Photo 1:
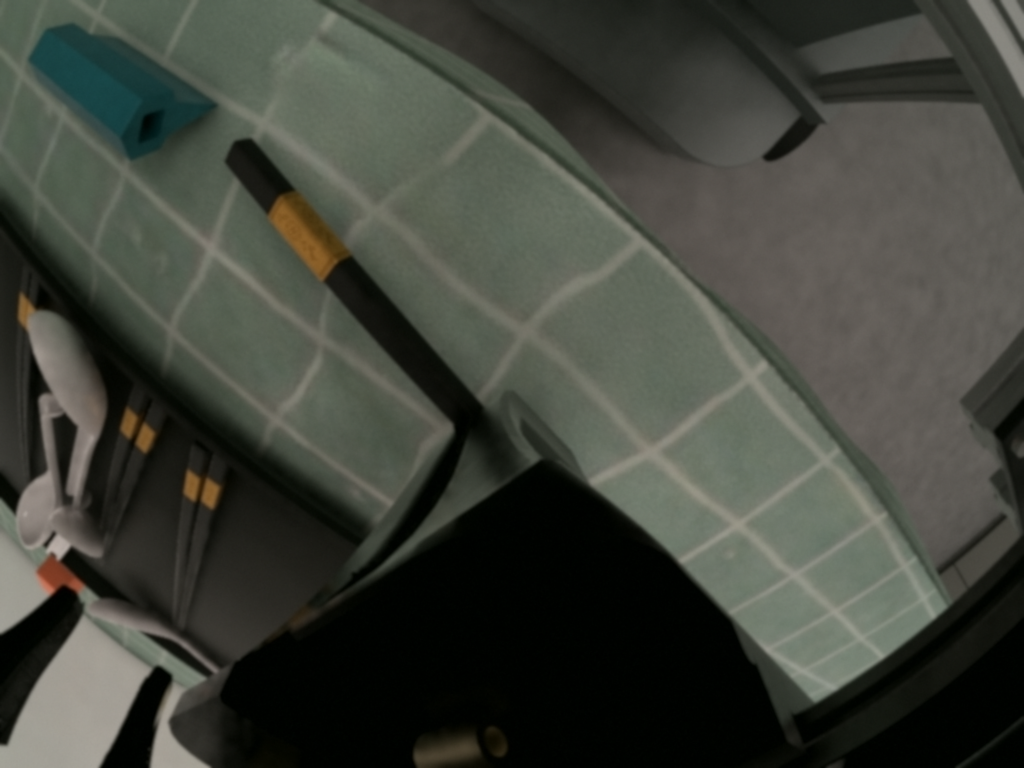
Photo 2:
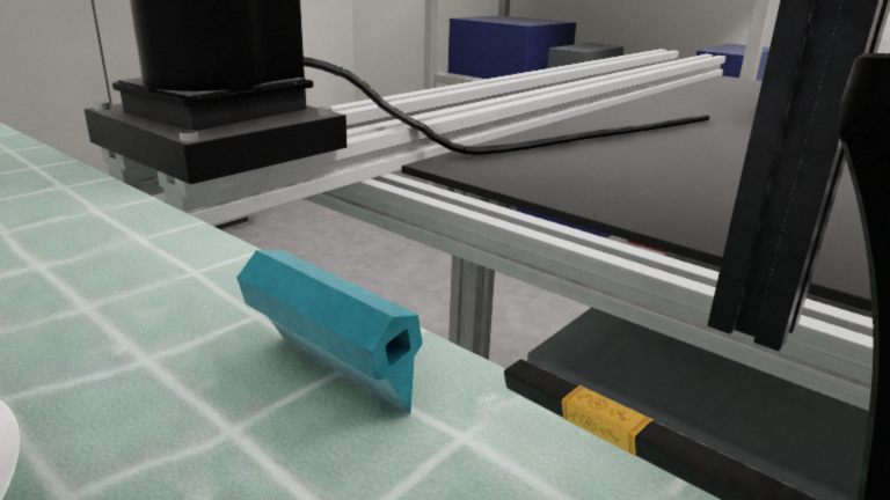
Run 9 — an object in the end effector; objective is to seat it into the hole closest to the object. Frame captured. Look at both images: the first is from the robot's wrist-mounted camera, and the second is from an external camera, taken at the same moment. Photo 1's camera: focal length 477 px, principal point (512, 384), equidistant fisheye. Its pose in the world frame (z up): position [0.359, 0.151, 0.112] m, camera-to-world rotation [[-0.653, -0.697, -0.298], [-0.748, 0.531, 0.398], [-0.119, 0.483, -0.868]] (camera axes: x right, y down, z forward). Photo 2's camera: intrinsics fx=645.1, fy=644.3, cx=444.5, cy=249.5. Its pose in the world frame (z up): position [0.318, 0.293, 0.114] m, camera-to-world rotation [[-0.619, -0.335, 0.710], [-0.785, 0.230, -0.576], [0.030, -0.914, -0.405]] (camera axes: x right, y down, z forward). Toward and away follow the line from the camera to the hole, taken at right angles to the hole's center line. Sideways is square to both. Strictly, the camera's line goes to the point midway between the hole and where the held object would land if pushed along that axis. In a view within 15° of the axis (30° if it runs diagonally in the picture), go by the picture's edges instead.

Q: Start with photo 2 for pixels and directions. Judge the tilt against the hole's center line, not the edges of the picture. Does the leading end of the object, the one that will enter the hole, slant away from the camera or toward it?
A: away
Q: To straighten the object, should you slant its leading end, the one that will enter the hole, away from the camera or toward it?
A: toward
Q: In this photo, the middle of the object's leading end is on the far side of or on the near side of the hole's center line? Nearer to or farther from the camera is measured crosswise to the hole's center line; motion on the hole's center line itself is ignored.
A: Far side
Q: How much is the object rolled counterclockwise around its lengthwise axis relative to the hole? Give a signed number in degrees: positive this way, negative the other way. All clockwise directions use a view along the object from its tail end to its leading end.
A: -2.3
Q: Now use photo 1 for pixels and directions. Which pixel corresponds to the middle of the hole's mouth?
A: (151, 126)
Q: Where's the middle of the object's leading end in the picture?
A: (236, 148)
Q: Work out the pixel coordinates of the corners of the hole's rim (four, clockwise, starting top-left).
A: (142, 115), (166, 107), (159, 136), (137, 144)
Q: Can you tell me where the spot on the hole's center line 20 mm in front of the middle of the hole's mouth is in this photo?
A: (200, 163)
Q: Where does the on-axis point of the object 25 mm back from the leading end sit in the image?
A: (303, 228)
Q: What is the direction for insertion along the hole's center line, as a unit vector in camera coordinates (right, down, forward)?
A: [-0.78, -0.59, -0.22]
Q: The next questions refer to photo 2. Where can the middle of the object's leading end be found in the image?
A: (512, 372)
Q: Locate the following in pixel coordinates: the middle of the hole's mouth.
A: (398, 347)
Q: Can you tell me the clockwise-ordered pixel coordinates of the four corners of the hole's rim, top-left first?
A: (384, 345), (407, 327), (411, 349), (389, 367)
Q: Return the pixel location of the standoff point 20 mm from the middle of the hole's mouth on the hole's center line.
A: (458, 379)
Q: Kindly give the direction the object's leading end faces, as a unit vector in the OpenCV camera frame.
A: [-0.64, -0.21, 0.74]
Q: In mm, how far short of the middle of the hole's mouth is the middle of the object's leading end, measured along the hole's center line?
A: 29 mm
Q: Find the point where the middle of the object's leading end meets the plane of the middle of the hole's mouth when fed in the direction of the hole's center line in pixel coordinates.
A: (422, 328)
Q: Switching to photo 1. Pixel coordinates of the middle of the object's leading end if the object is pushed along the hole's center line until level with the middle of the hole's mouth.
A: (159, 93)
